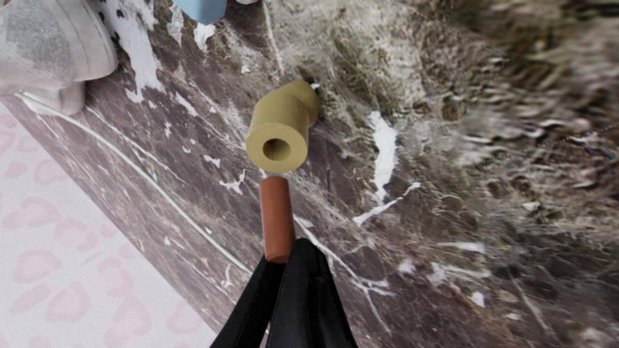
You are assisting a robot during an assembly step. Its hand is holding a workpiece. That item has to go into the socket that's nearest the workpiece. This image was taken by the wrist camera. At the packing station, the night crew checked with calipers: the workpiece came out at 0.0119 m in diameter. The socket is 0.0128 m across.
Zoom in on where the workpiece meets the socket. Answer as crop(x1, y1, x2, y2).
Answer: crop(170, 110, 370, 310)
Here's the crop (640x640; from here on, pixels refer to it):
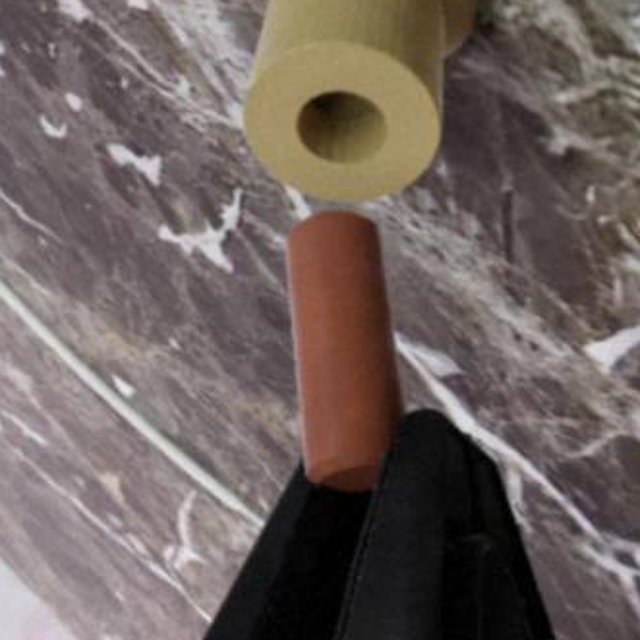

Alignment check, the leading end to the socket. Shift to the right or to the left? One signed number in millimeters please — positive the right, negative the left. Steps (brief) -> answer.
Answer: Leading end at [331, 229], socket at [341, 128]
Gap along the axis ≈ 21.6 mm
Pushed straight in, it lands at [345, 125]
Its miss has a component of 3.3 px to the right
Scale that way ≈ 7.13 px/mm
Offset = 3.3 / 7.13 = 0.5 mm
=> -0.5

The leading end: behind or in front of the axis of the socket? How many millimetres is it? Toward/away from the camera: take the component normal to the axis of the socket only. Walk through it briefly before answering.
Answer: Leading end at [331, 229], socket at [341, 128]
Gap along the axis ≈ 21.6 mm
Pushed straight in, it lands at [345, 125]
Its miss has a component of 3.7 px toward the viewer
Scale that way ≈ 5.62 px/mm
Offset = 3.7 / 5.62 = 0.7 mm
=> in front, 0.7 mm

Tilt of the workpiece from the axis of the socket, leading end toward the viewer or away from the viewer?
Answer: toward

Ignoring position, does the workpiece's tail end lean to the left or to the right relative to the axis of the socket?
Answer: right

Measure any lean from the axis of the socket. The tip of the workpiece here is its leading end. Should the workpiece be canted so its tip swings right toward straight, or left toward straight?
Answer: Right
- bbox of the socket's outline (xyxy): [296, 91, 386, 163]
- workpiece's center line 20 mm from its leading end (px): [349, 377]
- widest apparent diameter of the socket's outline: 91 px
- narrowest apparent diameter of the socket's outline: 71 px
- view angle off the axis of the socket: 38°
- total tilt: 21°
